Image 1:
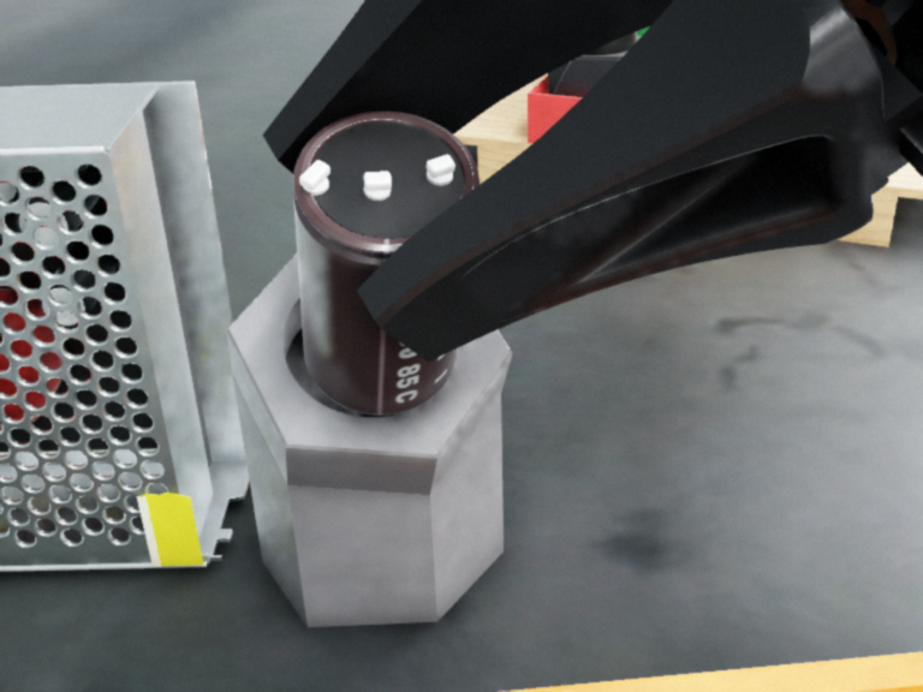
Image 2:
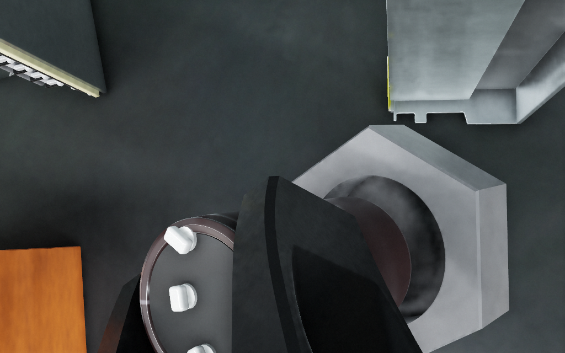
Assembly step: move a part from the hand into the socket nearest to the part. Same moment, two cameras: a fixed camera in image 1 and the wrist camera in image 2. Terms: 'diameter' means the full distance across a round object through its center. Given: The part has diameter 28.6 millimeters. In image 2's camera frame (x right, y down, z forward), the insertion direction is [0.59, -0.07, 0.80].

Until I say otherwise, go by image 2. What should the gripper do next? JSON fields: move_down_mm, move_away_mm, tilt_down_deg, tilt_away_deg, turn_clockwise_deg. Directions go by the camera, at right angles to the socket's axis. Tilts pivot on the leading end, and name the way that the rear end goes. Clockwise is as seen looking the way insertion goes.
{"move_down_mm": -0.6, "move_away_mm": -4.2, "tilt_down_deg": 1, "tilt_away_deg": 1, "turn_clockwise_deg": 0}
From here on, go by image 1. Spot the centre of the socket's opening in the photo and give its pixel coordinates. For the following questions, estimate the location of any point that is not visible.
[371, 340]
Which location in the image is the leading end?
[380, 352]
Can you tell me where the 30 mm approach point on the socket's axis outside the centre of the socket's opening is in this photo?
[377, 246]
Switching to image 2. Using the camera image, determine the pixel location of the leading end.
[353, 261]
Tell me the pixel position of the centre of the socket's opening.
[372, 252]
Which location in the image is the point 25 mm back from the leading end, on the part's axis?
[288, 280]
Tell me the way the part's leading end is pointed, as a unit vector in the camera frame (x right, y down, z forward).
[0.58, -0.04, 0.81]
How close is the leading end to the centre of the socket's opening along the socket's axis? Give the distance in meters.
0.0018 m
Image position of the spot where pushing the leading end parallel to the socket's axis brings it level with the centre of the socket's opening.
[357, 259]
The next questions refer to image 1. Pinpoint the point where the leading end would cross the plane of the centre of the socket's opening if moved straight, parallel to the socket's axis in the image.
[379, 357]
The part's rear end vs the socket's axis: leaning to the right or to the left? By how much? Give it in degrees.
1° left
